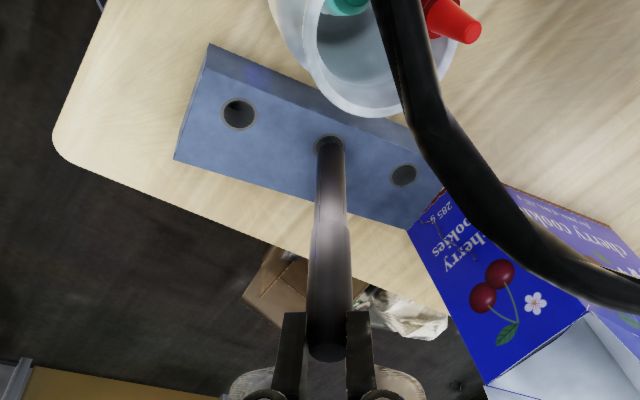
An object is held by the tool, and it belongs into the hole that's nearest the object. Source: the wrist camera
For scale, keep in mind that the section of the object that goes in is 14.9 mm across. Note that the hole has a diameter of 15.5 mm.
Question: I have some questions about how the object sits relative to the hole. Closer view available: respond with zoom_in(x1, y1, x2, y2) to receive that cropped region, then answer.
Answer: zoom_in(280, 110, 390, 220)
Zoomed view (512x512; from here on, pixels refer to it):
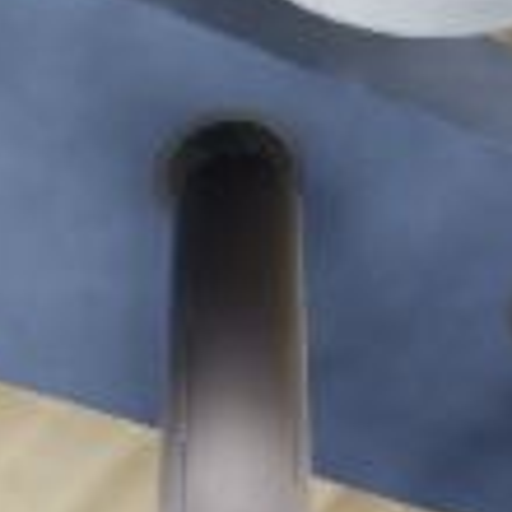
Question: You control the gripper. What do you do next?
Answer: Swing the object's rear end 9° right and 3° to the far side, pivoting on its leading end. Then guide it straight in.
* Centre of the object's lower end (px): (236, 202)
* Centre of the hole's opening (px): (229, 176)
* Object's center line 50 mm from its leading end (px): (234, 480)
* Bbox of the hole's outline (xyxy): [165, 119, 292, 230]
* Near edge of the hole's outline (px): (213, 123)
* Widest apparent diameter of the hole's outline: 130 px
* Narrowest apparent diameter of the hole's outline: 108 px
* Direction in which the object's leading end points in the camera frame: [0.02, -0.63, 0.78]
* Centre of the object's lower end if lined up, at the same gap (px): (237, 201)
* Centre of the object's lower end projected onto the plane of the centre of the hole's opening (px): (229, 177)
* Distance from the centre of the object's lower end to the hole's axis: 0.2 mm
